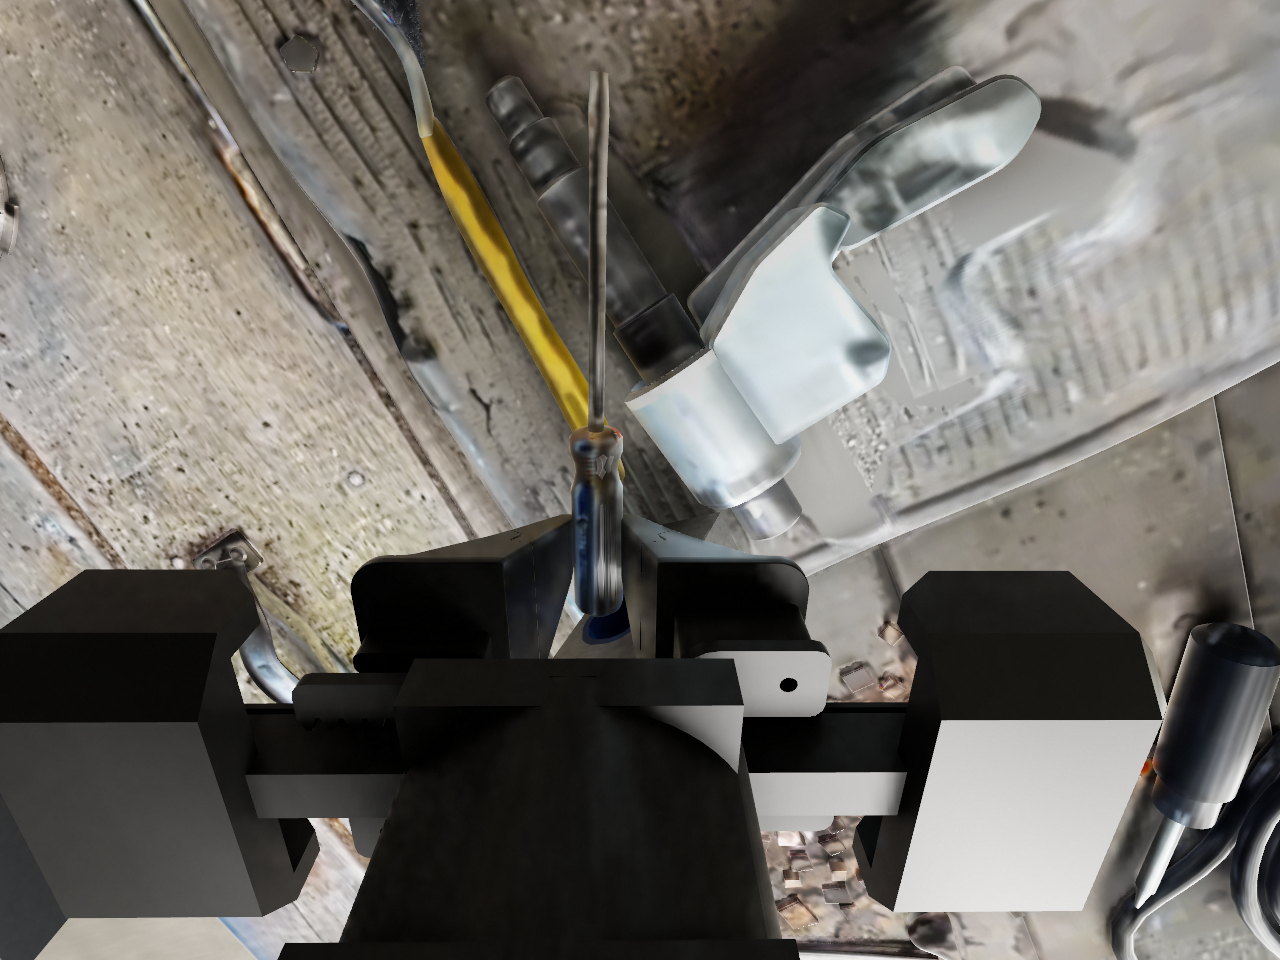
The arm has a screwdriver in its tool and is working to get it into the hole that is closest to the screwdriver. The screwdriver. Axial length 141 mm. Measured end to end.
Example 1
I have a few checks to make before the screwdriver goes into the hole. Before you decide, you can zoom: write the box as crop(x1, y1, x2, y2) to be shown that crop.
crop(430, 460, 700, 730)
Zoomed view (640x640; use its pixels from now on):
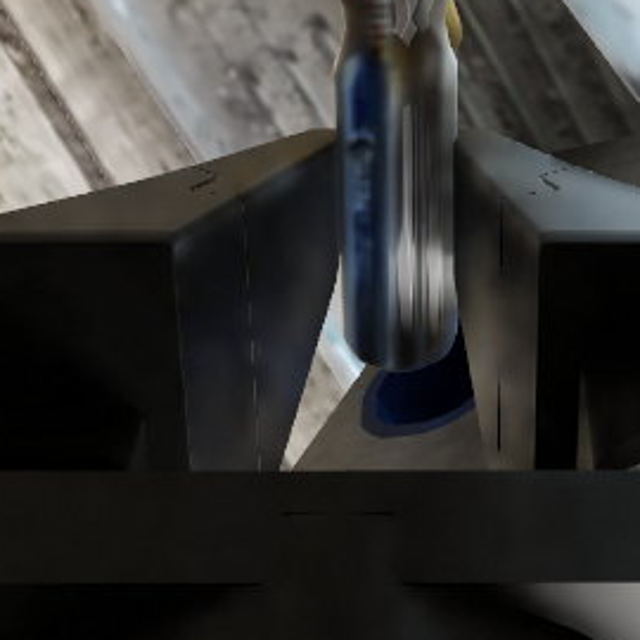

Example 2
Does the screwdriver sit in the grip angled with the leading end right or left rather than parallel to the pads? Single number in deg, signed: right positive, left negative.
-0.4

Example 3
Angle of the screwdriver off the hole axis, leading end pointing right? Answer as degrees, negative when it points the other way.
-25.0

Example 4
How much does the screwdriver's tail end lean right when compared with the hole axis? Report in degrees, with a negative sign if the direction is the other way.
25.0

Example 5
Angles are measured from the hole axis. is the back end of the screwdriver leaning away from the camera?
no

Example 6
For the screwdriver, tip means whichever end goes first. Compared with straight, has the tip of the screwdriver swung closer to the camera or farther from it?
farther

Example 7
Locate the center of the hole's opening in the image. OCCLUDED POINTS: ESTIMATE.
(442, 372)

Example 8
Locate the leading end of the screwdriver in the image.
(399, 354)

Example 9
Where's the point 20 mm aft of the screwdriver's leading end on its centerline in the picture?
(398, 215)

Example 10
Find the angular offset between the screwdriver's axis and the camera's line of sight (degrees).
56.8 degrees

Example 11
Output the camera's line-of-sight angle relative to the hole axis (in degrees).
62.6 degrees

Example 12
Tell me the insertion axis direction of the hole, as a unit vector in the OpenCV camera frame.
[0.44, 0.84, 0.31]

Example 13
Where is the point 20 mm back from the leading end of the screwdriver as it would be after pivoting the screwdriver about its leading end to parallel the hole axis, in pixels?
(325, 227)

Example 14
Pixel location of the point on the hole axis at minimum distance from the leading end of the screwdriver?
(424, 341)

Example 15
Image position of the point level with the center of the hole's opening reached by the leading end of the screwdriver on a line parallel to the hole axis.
(417, 384)
